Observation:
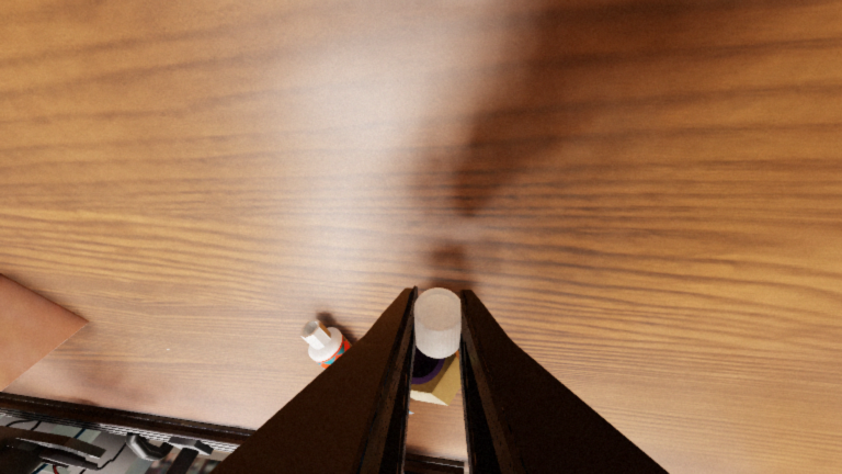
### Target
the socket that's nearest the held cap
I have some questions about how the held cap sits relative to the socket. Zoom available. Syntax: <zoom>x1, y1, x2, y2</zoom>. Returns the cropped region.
<zoom>370, 260, 540, 430</zoom>
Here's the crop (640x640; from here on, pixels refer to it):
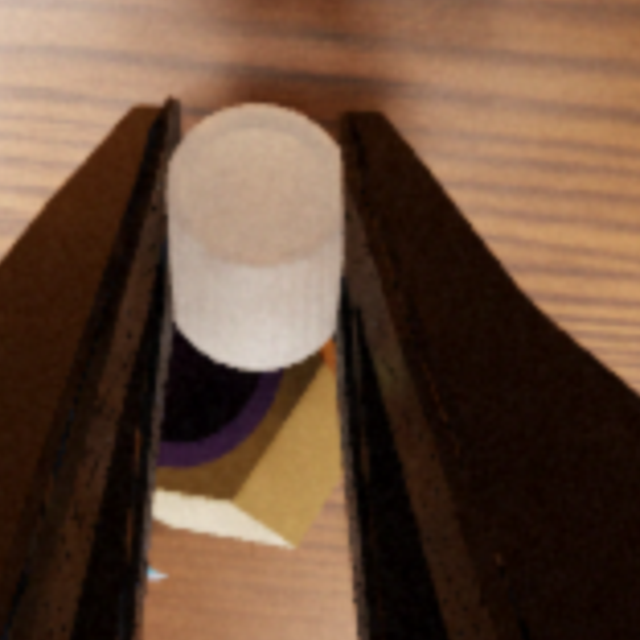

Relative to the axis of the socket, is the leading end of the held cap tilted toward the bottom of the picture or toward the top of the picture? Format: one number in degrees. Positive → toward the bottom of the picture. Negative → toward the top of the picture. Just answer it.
5

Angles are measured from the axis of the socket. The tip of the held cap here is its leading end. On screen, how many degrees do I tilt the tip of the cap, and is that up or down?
5°, up

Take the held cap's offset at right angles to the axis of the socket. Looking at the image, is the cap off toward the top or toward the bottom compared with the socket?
It's off toward the top of the image.

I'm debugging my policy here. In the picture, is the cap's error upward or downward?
Upward

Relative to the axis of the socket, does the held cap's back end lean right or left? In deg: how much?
Right, 16 deg

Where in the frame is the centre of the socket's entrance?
[183, 348]

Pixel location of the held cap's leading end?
[255, 276]

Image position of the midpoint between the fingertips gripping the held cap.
[253, 157]

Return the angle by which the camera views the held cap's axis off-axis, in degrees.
26 deg

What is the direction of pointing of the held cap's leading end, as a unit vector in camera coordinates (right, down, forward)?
[0.03, 0.72, 0.69]

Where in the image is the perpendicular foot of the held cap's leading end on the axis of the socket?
[136, 302]

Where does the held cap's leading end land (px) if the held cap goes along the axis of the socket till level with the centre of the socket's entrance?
[291, 326]
